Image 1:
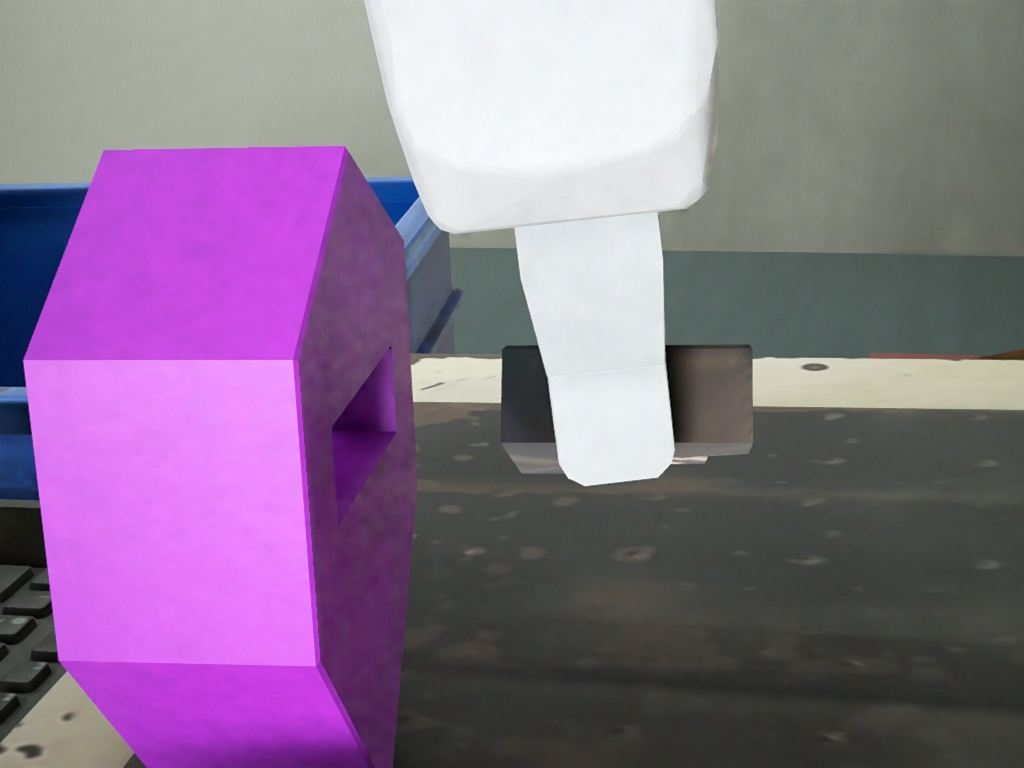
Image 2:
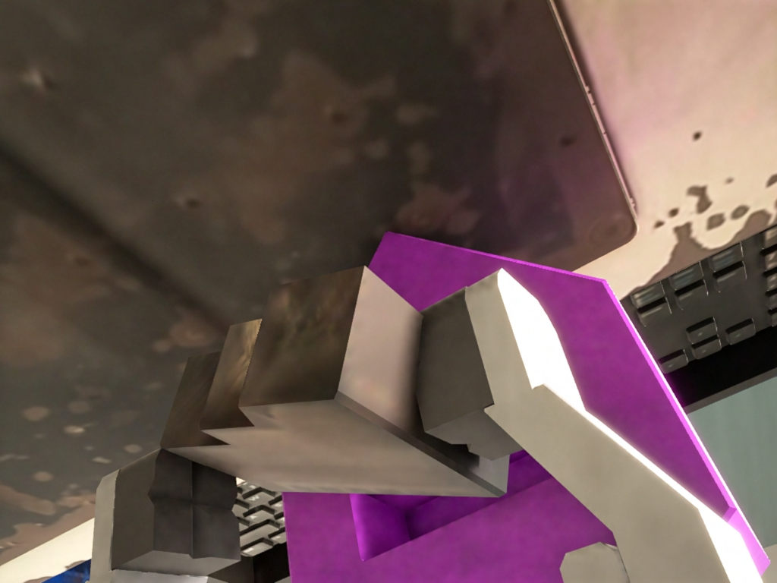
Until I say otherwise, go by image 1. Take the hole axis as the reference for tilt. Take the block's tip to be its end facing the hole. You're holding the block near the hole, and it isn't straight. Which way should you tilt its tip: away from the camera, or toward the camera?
away
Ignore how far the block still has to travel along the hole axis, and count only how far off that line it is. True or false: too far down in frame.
False
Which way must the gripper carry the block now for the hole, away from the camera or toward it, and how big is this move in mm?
Toward the camera, 1 mm.
